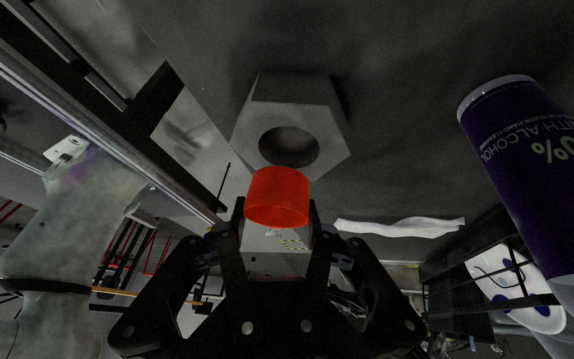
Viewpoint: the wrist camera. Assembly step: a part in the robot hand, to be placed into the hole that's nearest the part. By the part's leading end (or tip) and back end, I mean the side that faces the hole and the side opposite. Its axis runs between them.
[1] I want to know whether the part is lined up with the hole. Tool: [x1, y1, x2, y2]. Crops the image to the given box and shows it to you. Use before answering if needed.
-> [210, 100, 350, 240]
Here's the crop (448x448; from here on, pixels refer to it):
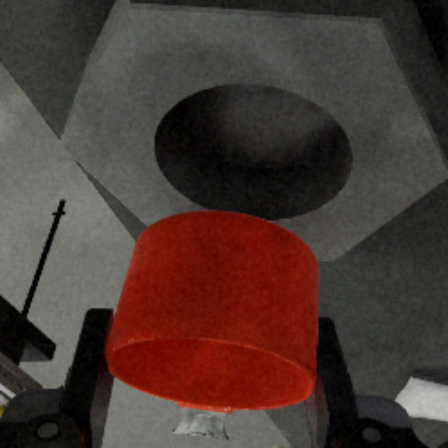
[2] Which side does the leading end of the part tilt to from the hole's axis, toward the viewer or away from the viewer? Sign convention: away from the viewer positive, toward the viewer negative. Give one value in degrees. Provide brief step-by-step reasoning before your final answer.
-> Leading end at (227,256)
30 mm back along its center line: (212,358)
If it were straight, that would be at (213,355)
The difference has a component of 3.9 px away from the viewer
At about 1.66 px/mm, that's 3.9 / 1.66 = 2.3 mm
Its back end leans asin(2.3 / 30) = 4° that way, so its leading end points toward the viewer
=> -4
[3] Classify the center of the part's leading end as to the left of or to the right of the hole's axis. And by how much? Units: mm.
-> left, 3.2 mm
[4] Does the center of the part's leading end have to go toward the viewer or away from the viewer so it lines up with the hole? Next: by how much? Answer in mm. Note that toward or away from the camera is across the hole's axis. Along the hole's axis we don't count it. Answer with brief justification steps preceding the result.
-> Leading end at (227,256), hole at (252,160)
Gap along the axis ≈ 21.0 mm
Pushed straight in, it lands at (235,198)
Its miss has a component of 39.3 px away from the viewer
Scale that way ≈ 2.28 px/mm
Offset = 39.3 / 2.28 = 17.2 mm
=> toward, 17.2 mm
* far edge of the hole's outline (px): (243,219)
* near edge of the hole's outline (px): (263,85)
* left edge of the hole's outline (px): (154,146)
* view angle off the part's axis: 61°
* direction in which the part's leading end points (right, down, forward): [0.11, -0.87, 0.49]
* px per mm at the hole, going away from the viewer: 2.5
